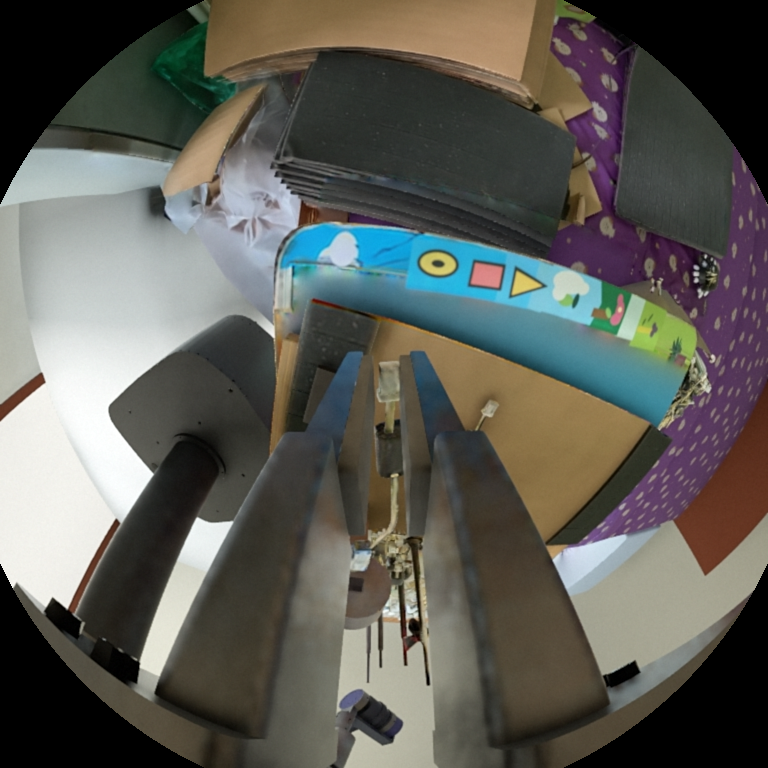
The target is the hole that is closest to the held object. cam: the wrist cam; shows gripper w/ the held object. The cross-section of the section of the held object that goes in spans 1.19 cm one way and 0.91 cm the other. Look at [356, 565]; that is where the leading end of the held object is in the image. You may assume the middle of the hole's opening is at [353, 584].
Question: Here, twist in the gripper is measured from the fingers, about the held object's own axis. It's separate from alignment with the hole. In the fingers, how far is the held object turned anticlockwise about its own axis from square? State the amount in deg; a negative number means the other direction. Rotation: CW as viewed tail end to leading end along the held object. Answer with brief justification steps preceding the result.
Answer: Across its leading end, its midline runs from [347, 566] to [365, 564]
Square in the fingers, that would run from [347, 564] to [365, 566]
So it's rolled about 14° anticlockwise
Answer: 14
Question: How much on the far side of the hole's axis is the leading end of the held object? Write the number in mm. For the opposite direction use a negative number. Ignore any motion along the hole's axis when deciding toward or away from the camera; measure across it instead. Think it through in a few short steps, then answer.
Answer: Leading end at [356, 565], hole at [353, 584]
Gap along the axis ≈ 27.1 mm
Pushed straight in, it lands at [354, 580]
Its miss has a component of 4.2 px further from the camera
Scale that way ≈ 1.21 px/mm
Offset = 4.2 / 1.21 = 3.5 mm
Answer: 3.5
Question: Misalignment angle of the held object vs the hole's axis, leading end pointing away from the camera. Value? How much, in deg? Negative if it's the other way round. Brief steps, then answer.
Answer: Leading end at [356, 565]
50 mm back along its center line: [365, 526]
If it were straight, that would be at [363, 526]
The difference has a component of 0.1 px nearer to the camera
At about 1.58 px/mm, that's 0.1 / 1.58 = 0.1 mm
Its tail end leans asin(0.1 / 50) = 0° that way
Answer: 0
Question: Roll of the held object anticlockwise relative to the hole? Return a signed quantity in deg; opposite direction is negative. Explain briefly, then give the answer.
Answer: Across its leading end, its midline runs from [347, 566] to [365, 564]
Matched to the hole, that would run from [347, 564] to [365, 566]
So it's rolled about 16° anticlockwise
Answer: 16
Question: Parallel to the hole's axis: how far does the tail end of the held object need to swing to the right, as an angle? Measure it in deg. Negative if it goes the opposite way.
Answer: -1
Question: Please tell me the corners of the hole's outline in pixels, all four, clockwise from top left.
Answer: [344, 576], [364, 578], [363, 592], [342, 590]
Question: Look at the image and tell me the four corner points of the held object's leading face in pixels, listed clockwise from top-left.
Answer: [346, 560], [364, 558], [367, 570], [349, 572]
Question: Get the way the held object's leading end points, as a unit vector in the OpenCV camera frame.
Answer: [-0.16, 0.86, 0.49]
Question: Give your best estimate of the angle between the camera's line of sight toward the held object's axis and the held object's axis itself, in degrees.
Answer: 25°
